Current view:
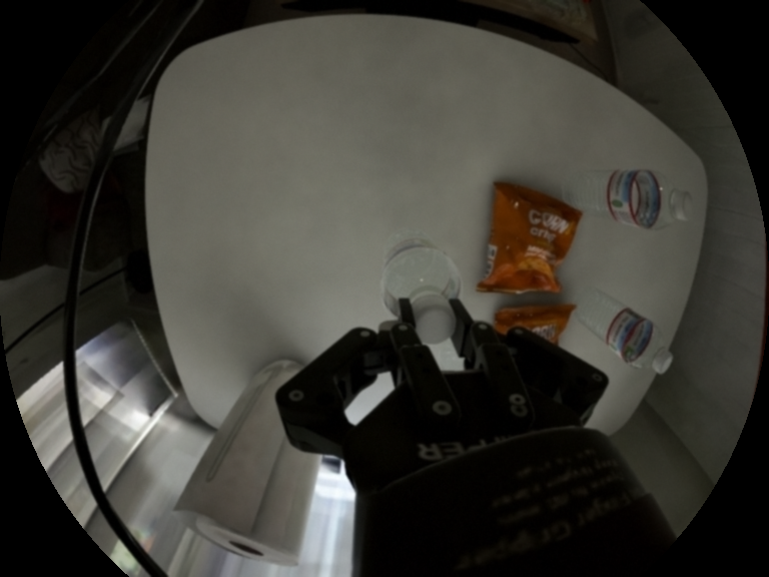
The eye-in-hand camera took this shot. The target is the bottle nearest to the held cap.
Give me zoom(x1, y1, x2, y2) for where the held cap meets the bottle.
zoom(370, 260, 480, 370)
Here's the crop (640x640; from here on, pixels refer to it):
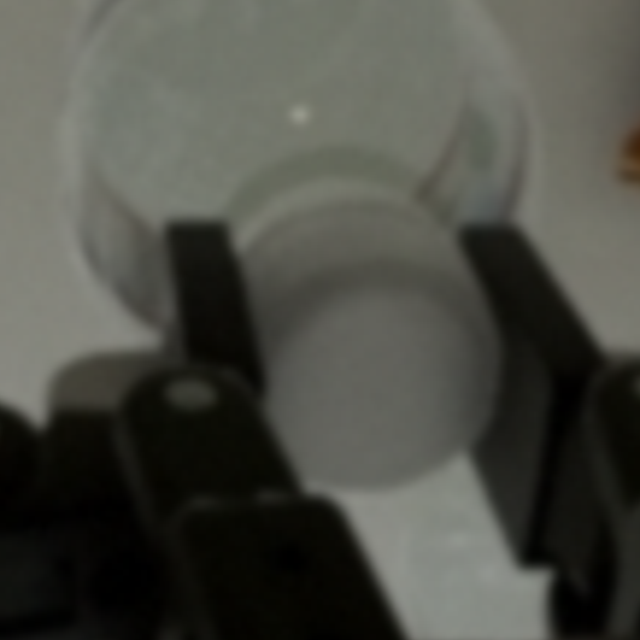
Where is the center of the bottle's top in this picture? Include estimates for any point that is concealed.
(335, 277)
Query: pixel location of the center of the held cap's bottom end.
(347, 317)
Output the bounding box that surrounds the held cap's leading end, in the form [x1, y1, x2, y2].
[215, 196, 476, 429]
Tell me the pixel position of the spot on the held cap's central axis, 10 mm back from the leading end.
(361, 362)
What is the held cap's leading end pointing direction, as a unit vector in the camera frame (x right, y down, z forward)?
[0.00, -0.36, 0.93]
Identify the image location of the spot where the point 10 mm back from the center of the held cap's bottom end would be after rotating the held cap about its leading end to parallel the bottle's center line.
(360, 359)
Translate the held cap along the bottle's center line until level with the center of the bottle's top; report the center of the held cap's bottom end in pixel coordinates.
(339, 294)
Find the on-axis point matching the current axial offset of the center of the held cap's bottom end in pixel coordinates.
(343, 301)
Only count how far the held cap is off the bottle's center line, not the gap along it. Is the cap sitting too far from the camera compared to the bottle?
Yes
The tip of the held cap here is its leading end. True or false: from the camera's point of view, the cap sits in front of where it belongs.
False
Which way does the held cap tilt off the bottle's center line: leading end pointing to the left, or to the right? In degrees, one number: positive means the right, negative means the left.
0
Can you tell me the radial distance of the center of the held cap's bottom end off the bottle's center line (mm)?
2.0 mm
